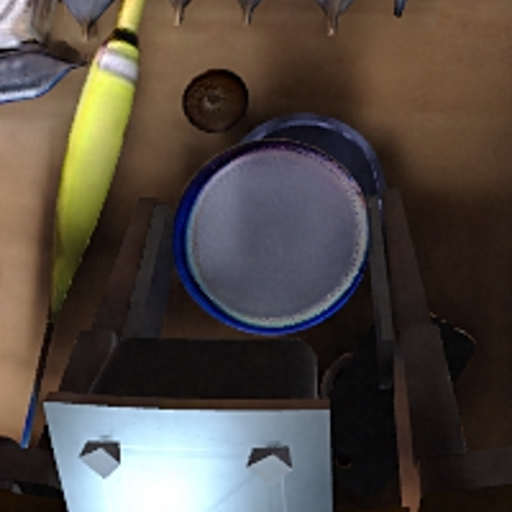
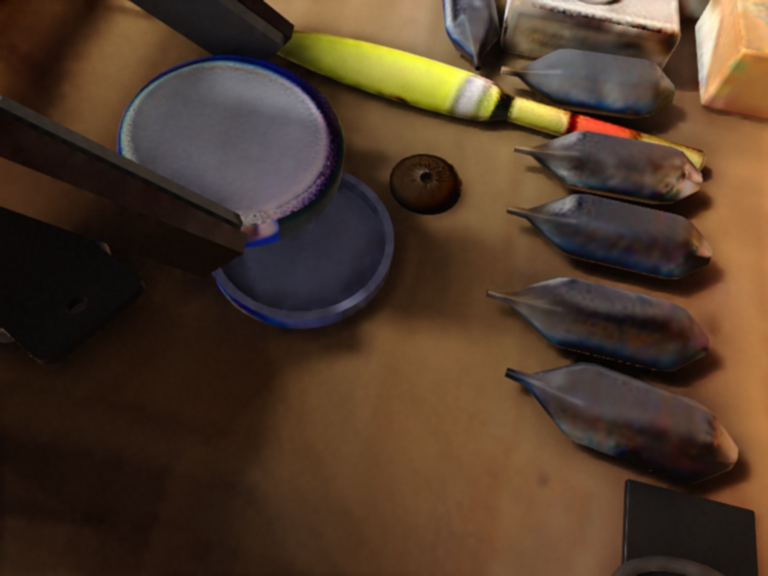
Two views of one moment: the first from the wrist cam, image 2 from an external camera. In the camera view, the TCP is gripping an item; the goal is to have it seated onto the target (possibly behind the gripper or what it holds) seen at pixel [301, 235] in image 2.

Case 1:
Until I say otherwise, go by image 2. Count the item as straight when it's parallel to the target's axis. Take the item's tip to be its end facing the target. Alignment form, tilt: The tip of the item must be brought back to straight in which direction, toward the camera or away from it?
The tip must be brought back 3° toward the camera.
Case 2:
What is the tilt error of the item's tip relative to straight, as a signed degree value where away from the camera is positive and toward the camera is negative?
+3°
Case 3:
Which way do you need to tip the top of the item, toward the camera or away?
away
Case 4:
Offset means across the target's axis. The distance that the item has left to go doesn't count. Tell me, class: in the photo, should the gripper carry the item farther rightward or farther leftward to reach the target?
It should carry it farther rightward.
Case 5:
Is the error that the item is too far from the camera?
Yes
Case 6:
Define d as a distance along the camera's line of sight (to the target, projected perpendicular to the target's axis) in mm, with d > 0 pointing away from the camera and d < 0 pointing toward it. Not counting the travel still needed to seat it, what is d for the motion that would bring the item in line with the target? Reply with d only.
-9
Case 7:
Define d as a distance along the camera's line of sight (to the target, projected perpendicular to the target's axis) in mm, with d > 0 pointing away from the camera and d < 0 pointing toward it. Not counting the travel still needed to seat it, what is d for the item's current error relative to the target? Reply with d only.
9
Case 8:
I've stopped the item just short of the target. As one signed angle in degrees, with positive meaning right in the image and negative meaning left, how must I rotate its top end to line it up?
-4°
